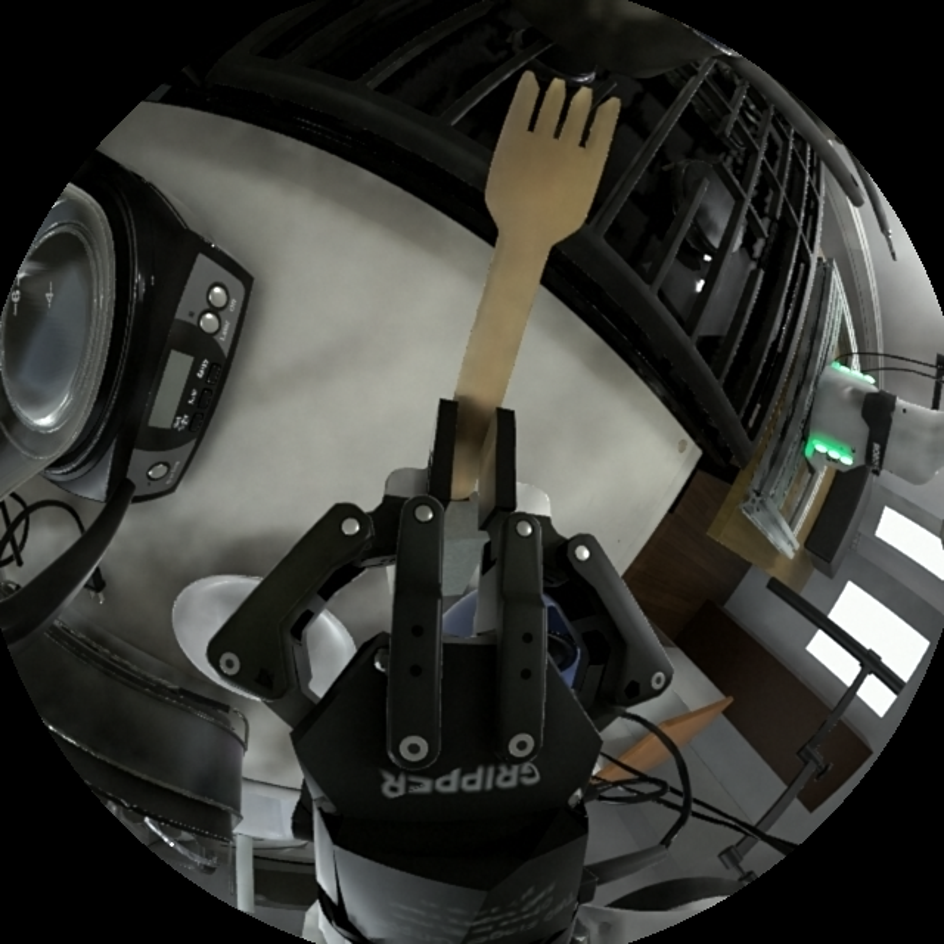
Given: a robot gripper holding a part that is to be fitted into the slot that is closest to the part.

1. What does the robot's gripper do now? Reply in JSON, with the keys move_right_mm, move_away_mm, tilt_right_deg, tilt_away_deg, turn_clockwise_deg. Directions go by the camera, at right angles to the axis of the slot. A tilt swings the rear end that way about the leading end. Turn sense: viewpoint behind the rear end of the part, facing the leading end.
{"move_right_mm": 0.0, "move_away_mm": -0.2, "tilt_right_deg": 1, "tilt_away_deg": 1, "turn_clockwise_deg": -20}
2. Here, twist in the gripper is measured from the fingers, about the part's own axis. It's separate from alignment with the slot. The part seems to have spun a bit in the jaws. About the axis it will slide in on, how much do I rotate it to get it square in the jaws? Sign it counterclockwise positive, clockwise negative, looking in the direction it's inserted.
9°
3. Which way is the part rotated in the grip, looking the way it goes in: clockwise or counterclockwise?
clockwise
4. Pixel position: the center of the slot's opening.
(450, 498)
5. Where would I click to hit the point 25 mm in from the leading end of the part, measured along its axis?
(461, 457)
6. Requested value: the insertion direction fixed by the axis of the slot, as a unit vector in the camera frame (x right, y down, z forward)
[-0.24, 0.70, 0.67]
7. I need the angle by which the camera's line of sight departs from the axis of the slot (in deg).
43°
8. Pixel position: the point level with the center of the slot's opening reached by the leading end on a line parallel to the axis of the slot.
(450, 498)
